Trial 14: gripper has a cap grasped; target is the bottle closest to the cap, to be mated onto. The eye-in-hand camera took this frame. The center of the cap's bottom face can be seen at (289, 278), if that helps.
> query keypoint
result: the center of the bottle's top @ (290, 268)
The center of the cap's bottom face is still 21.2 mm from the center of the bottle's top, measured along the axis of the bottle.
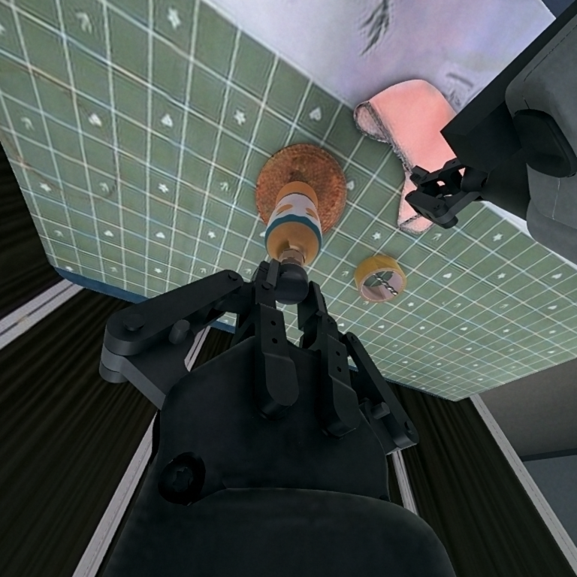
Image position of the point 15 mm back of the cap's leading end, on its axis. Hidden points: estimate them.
(288, 288)
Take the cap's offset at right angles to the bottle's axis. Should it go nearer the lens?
No
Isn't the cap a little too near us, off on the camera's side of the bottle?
Yes
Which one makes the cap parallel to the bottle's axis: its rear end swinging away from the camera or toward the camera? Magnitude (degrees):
away, 4 degrees
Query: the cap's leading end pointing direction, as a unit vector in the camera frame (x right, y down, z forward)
[0.06, -0.59, 0.80]
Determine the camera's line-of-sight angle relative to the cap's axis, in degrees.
33 degrees
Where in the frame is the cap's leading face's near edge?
(291, 262)
